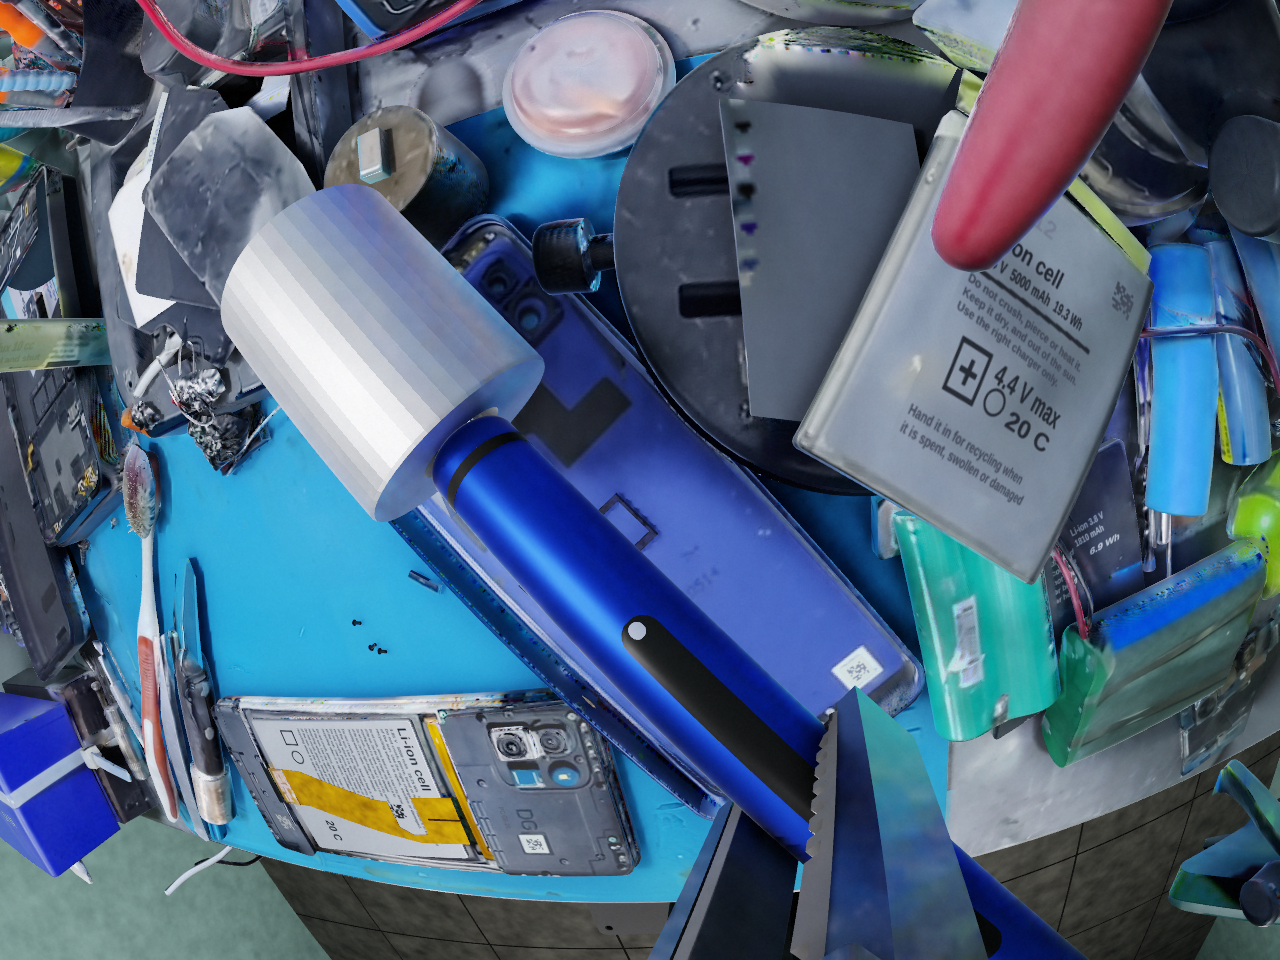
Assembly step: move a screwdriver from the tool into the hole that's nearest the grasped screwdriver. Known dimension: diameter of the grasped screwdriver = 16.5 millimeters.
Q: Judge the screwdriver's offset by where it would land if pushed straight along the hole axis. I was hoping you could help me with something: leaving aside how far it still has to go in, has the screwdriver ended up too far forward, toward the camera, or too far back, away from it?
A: forward
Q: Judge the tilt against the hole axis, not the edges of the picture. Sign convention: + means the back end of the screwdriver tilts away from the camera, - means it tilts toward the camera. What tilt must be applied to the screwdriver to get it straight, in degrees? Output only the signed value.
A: +20
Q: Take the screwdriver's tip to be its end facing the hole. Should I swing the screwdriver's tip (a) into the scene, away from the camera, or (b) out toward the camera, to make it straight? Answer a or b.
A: b
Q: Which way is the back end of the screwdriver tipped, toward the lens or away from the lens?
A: Toward the lens
